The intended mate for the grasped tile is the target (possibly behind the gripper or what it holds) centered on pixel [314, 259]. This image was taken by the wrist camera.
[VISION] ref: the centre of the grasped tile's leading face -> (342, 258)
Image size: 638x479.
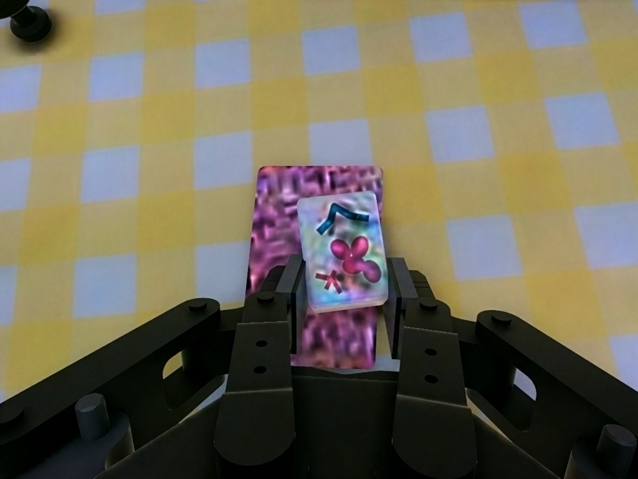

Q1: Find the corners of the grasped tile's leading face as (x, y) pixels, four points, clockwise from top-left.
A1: (301, 215), (371, 206), (386, 305), (311, 313)

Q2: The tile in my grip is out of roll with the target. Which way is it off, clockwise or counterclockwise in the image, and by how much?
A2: Counterclockwise, by 9°.

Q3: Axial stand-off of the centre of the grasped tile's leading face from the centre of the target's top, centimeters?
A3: Unclear from nearly end-on: roughly 0.00 to 1.60 cm. A look from the side would settle it.

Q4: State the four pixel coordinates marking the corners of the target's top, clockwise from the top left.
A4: (258, 162), (383, 165), (380, 371), (237, 363)

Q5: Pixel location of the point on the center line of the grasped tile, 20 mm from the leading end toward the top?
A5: (342, 246)

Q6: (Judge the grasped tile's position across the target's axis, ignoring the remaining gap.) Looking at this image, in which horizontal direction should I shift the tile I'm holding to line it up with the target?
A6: To the left.

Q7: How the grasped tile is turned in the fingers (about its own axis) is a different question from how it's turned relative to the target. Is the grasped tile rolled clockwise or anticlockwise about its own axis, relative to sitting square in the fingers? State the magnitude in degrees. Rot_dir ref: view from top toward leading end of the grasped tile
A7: anticlockwise, 9 deg

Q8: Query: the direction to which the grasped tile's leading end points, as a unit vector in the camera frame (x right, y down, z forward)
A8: [0.06, 0.27, 0.96]

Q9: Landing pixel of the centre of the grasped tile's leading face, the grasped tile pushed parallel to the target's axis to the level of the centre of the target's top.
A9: (342, 260)

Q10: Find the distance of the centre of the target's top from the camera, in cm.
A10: 17.3 cm
